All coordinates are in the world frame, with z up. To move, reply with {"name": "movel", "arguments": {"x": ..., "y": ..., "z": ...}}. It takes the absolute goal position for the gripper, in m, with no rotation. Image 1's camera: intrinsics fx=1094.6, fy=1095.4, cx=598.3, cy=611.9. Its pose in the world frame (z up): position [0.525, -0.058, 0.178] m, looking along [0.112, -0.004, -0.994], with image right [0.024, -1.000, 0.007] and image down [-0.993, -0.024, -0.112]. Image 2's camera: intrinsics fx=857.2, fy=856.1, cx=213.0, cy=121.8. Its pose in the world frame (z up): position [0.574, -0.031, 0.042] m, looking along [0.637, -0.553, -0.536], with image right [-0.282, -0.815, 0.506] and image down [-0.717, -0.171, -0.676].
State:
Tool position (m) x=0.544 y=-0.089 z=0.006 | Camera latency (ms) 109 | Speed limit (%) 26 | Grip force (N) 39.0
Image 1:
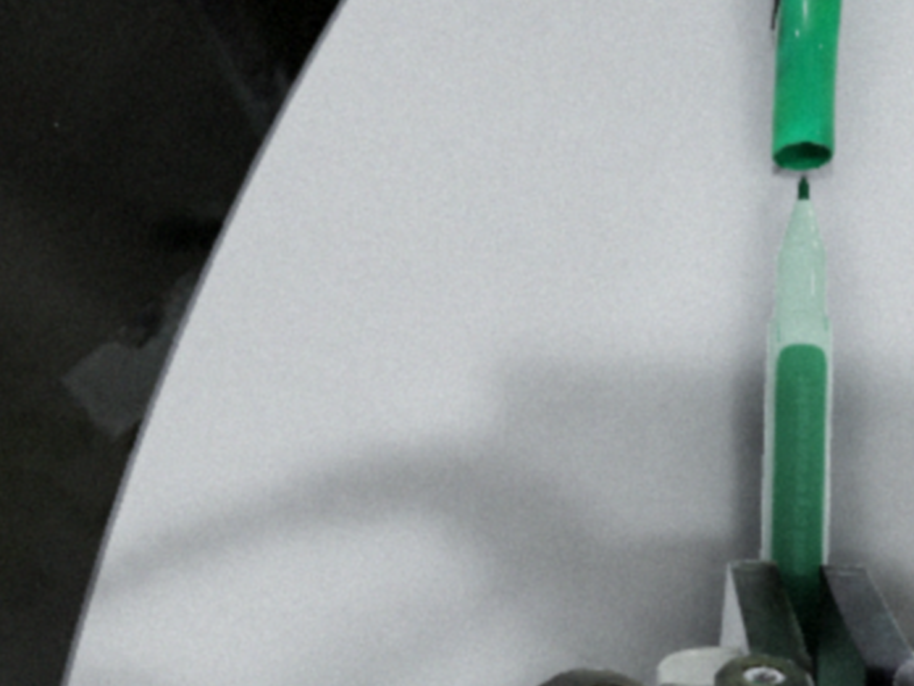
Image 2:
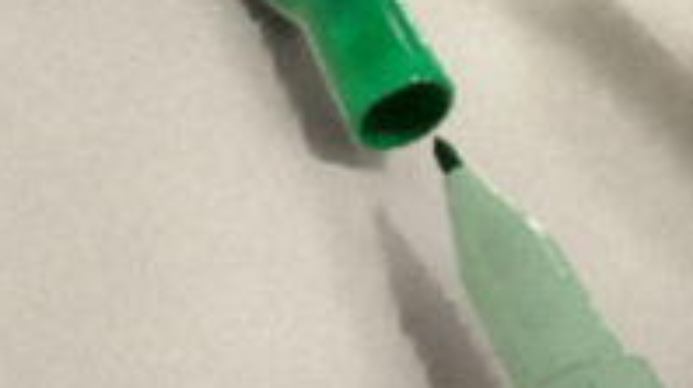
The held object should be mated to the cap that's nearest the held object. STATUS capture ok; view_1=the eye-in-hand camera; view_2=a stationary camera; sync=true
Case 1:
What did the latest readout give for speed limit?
26%
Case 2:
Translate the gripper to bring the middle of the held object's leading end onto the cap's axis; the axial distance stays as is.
{"name": "movel", "arguments": {"x": 0.544, "y": -0.089, "z": 0.004}}
